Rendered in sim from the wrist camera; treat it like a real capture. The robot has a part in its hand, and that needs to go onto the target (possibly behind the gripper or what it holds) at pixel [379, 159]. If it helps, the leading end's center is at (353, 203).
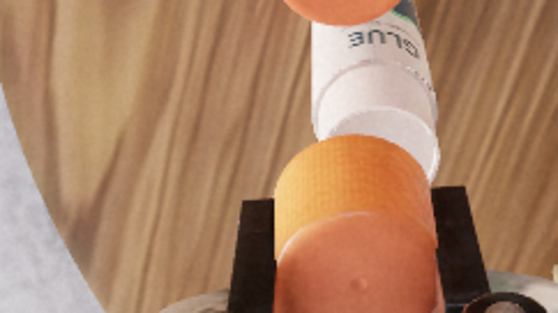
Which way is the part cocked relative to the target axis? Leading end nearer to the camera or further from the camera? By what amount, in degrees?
1° nearer
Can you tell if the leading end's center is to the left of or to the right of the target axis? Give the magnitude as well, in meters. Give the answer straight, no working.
0.0056 m left
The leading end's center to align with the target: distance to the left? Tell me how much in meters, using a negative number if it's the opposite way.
-0.0056
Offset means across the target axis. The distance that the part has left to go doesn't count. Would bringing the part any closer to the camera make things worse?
Yes
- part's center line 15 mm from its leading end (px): (356, 251)
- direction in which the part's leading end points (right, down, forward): [-0.01, -0.52, 0.85]
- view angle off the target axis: 29°
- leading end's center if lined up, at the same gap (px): (387, 235)
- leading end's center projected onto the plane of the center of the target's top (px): (348, 130)
